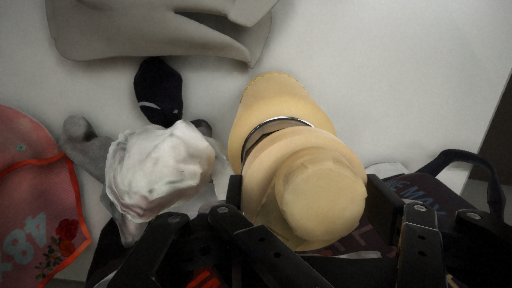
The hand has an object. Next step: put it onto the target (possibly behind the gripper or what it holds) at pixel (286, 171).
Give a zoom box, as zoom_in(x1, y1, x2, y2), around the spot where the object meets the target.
zoom_in(190, 80, 380, 270)
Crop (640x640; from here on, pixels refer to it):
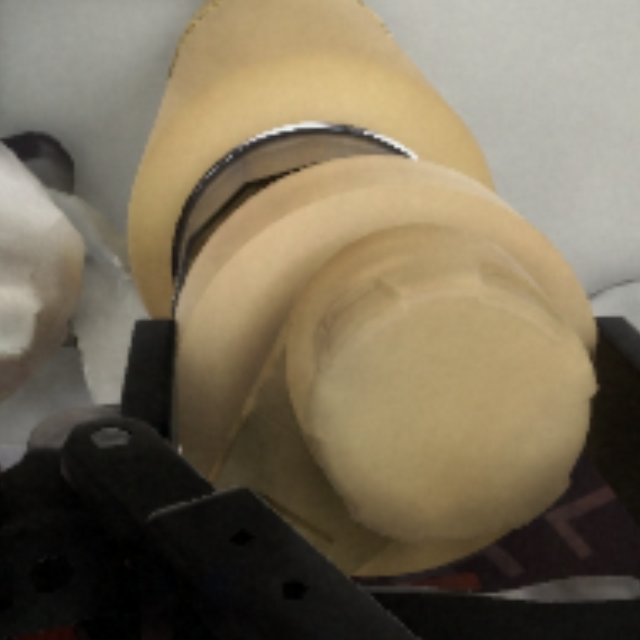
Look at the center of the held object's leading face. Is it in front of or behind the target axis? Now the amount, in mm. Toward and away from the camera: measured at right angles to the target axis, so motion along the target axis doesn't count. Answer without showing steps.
4.0 mm in front
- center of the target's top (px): (325, 308)
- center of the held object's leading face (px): (364, 342)
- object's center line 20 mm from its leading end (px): (387, 394)
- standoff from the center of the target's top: 26.2 mm
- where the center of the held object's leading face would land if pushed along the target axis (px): (350, 284)
